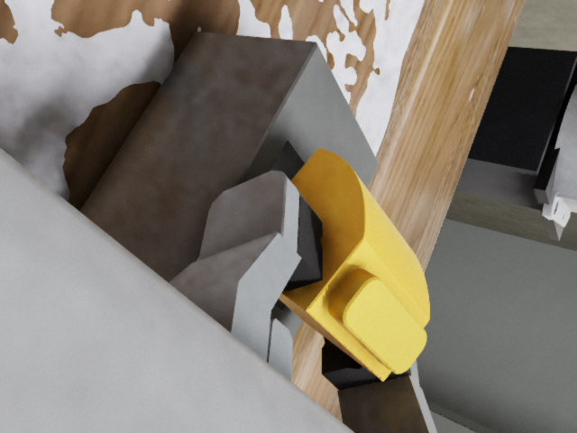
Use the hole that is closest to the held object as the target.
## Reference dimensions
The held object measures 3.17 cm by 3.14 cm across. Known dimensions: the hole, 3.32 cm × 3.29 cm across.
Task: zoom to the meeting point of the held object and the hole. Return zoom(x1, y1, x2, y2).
zoom(150, 10, 510, 370)
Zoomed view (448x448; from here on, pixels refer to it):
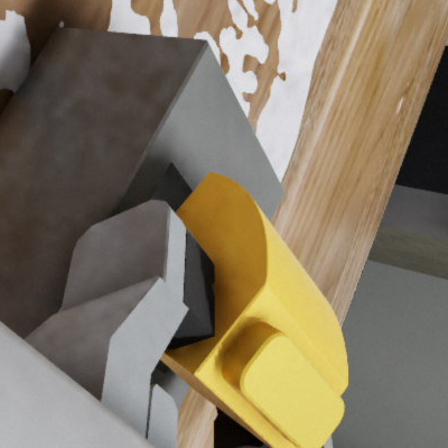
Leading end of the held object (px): (200, 285)
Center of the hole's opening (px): (168, 275)
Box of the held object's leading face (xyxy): [97, 170, 285, 388]
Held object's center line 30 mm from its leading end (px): (312, 347)
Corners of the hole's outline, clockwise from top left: (171, 161), (230, 244), (165, 374), (86, 314)
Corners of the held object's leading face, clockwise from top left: (209, 170), (285, 269), (192, 388), (97, 303)
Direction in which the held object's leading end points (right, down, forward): [-0.56, -0.29, 0.77]
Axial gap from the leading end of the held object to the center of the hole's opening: 8.9 mm
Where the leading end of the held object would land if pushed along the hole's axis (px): (163, 273)
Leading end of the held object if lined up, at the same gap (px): (204, 287)
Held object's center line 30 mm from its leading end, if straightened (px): (346, 334)
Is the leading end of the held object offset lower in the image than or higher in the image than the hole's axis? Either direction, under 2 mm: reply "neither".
neither
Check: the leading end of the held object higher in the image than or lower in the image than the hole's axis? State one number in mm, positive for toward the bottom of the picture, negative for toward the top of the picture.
-0.1
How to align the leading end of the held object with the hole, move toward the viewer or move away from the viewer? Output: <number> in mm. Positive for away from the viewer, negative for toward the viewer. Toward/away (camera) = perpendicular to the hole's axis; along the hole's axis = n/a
1.7
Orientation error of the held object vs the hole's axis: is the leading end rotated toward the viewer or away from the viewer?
Away
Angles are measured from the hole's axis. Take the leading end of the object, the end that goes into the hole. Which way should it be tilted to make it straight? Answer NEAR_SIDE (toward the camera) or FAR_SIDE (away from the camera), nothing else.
NEAR_SIDE
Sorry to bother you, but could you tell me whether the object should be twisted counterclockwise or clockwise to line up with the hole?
Counterclockwise
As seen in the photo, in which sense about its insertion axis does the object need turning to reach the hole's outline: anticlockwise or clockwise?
anticlockwise
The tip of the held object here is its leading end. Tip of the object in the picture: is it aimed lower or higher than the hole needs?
higher
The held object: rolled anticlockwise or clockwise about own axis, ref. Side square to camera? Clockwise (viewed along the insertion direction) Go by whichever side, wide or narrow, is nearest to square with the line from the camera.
Clockwise
